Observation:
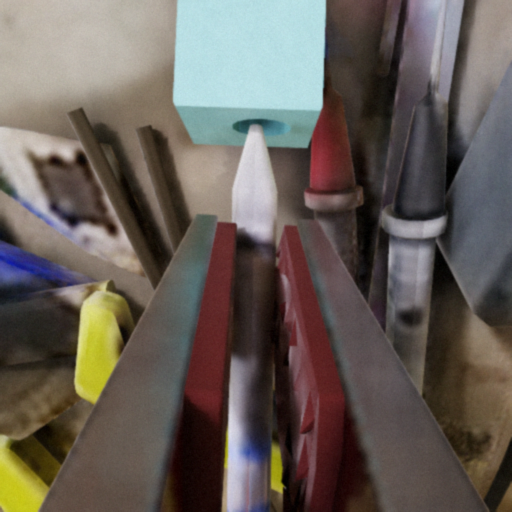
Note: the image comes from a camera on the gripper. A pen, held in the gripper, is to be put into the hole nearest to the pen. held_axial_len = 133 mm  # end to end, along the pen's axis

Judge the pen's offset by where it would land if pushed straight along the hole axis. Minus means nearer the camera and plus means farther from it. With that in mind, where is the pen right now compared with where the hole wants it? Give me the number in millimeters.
-3.0 mm

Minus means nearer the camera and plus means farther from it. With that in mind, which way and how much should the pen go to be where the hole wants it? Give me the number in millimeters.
+3.0 mm

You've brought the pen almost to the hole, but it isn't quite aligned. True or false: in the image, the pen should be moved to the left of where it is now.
False

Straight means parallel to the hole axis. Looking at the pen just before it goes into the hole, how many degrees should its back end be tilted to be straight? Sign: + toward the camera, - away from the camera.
+6°

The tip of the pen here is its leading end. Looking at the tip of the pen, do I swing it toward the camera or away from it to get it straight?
Away
